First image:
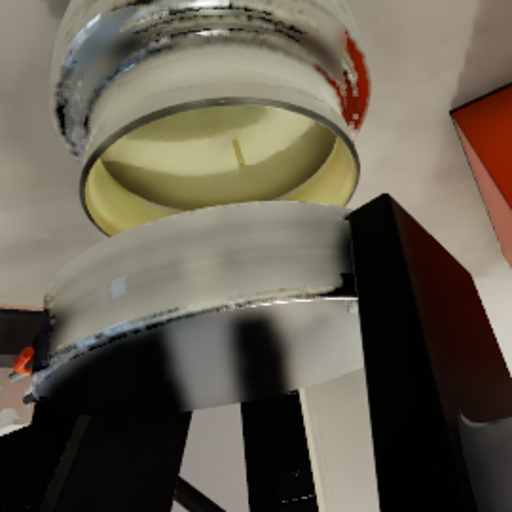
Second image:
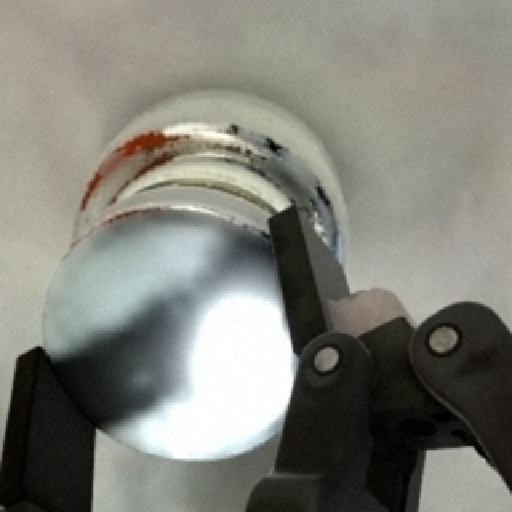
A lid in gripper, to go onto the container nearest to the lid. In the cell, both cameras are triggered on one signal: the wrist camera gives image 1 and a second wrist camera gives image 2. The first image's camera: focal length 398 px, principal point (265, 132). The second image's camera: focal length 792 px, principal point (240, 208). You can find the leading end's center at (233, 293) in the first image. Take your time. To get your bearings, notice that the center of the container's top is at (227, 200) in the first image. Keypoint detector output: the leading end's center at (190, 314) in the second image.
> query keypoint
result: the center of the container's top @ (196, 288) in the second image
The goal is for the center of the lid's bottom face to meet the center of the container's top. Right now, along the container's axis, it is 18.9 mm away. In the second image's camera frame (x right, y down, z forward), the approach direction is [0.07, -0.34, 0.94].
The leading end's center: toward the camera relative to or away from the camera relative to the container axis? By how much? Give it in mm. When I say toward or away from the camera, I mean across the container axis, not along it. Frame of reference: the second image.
2.4 mm toward

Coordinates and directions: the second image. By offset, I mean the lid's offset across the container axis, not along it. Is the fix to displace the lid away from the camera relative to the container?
Yes

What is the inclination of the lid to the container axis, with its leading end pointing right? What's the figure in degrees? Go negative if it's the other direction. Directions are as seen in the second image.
+2

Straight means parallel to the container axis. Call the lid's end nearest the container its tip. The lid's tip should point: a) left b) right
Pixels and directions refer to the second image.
a
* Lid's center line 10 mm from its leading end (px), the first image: (240, 351)
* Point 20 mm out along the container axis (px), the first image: (235, 294)
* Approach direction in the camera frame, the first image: [-0.14, -0.74, 0.66]
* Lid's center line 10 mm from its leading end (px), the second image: (183, 335)
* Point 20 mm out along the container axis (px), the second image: (186, 325)
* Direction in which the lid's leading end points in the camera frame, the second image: [0.10, -0.33, 0.94]
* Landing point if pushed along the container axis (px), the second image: (200, 280)
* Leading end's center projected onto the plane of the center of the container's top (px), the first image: (226, 206)

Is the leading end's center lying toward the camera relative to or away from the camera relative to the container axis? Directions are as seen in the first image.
Away

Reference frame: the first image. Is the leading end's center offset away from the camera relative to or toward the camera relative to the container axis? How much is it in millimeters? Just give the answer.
2.4 mm away
